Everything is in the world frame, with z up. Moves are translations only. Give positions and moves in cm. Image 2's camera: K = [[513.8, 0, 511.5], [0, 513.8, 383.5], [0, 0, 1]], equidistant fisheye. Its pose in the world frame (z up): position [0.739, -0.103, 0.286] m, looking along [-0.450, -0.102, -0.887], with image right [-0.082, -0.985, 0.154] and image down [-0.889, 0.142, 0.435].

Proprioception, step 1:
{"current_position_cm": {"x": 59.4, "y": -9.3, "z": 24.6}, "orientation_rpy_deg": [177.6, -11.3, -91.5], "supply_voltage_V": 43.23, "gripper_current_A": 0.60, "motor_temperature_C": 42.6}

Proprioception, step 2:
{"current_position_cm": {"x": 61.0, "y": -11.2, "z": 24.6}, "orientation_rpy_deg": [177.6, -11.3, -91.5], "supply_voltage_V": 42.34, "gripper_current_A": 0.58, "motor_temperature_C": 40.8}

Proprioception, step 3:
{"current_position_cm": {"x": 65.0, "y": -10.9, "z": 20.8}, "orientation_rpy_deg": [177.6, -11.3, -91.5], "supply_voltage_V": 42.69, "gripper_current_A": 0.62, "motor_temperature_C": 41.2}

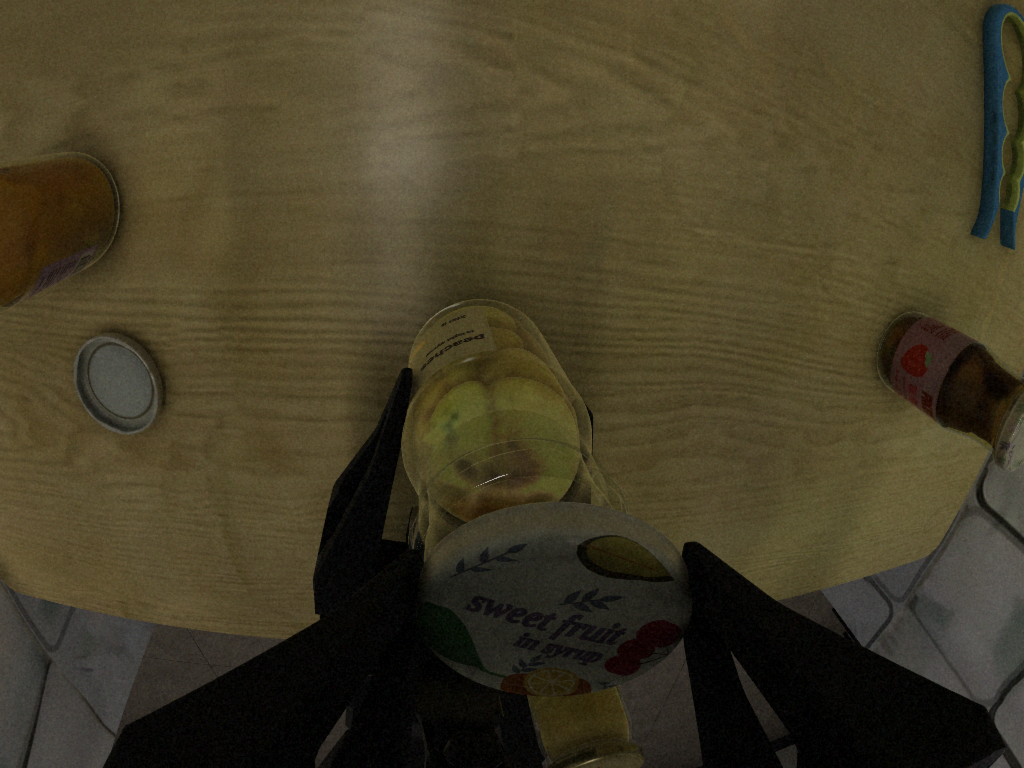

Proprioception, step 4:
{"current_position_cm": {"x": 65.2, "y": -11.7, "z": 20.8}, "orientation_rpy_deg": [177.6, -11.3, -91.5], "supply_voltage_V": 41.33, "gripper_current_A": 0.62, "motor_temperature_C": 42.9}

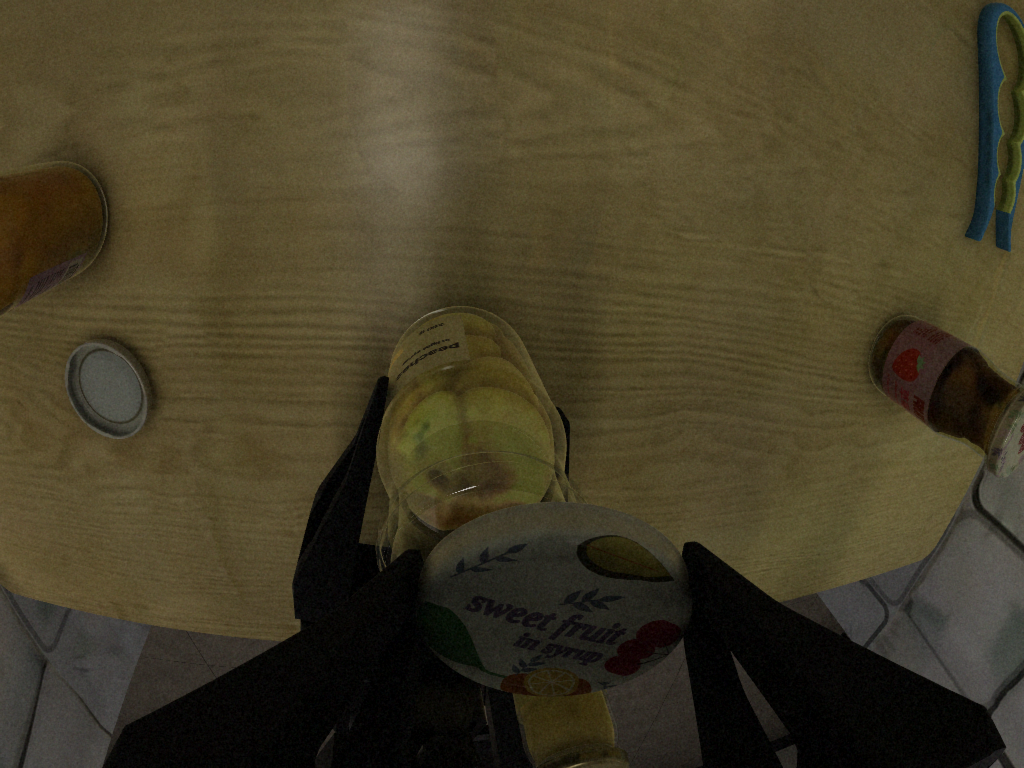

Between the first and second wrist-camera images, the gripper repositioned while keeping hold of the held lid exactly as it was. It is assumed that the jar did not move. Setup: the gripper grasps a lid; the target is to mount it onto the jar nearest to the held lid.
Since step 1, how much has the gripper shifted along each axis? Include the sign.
{"x": 5.8, "y": -2.4, "z": -3.8}

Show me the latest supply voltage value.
41.33 V
